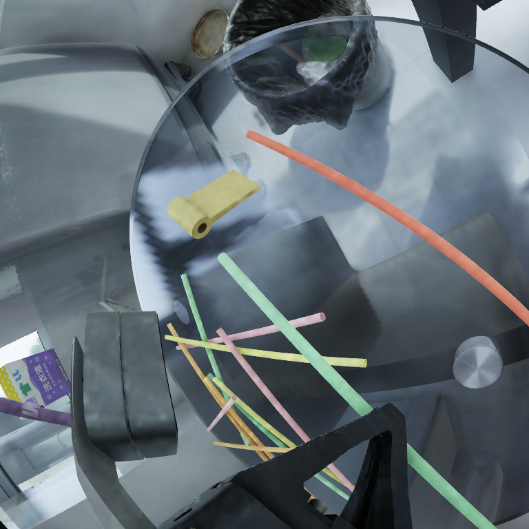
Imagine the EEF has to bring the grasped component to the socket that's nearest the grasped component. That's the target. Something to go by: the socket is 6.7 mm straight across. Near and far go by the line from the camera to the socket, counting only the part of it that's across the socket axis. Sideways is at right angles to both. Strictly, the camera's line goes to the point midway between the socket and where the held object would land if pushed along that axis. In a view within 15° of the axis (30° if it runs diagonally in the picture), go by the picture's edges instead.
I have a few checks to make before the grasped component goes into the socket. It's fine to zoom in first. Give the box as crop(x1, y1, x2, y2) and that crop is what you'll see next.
crop(190, 190, 290, 290)
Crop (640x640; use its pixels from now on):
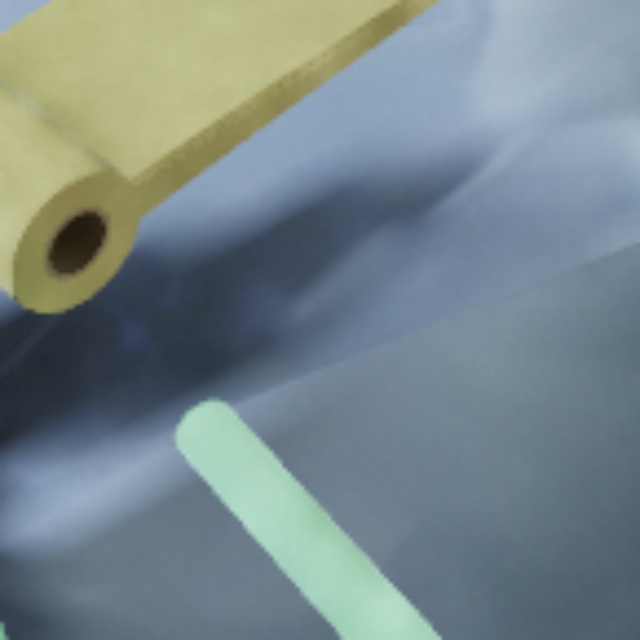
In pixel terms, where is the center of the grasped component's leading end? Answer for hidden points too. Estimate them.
(202, 426)
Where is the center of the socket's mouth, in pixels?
(77, 243)
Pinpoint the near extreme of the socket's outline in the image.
(61, 229)
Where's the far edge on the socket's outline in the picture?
(93, 258)
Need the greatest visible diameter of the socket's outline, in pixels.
71 px
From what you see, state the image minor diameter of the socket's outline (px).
43 px
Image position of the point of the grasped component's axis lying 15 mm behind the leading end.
(295, 530)
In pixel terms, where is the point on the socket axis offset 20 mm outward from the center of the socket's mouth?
(217, 361)
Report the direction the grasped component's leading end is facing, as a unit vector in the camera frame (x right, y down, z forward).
[-0.62, -0.61, 0.49]
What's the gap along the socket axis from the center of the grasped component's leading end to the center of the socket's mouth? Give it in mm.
18 mm
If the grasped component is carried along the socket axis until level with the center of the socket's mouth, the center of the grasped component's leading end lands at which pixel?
(83, 322)
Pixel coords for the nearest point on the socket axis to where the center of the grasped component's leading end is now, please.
(202, 348)
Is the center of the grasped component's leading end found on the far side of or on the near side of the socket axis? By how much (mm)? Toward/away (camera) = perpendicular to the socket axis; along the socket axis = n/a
Far side, 9 mm
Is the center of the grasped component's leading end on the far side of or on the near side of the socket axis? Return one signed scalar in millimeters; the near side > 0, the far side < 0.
-9
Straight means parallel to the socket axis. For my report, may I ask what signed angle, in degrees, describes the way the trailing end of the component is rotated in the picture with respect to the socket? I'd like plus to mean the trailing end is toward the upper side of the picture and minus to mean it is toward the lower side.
-6°
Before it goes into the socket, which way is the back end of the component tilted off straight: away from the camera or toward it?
The back end is tilted 7° toward the camera.
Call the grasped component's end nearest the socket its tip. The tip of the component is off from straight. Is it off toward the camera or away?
away
